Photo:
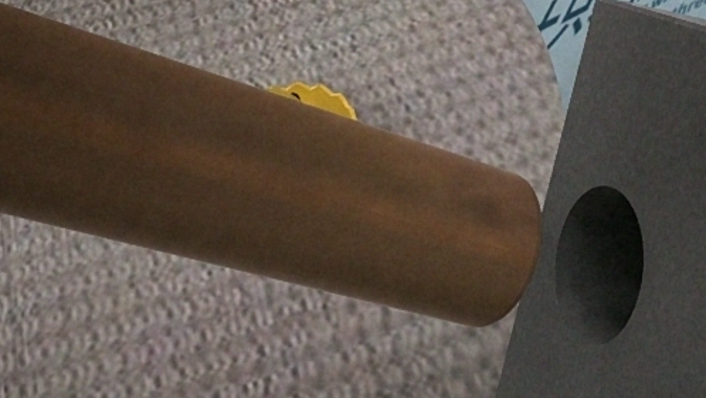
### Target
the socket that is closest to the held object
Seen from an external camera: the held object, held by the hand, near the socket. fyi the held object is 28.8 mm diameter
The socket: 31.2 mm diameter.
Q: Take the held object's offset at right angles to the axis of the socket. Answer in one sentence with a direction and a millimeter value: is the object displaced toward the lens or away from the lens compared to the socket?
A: It is displaced 4.9 mm toward the lens.

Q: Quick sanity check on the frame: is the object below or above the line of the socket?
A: Above

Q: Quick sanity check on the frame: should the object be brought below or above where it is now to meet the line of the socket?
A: Below

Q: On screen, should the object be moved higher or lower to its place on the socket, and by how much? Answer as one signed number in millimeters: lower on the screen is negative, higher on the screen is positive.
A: -0.9 mm

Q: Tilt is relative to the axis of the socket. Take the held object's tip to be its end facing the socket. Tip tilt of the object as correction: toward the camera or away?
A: As correction, the tip should be tilted 5° toward the camera.

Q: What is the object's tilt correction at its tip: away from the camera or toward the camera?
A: The tip needs 5° toward the camera.

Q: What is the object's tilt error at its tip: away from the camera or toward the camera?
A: The tip is off by 5° away from the camera.

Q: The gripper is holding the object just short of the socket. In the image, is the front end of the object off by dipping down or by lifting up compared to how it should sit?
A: down

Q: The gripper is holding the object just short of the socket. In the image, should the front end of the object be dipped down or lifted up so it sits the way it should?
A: up
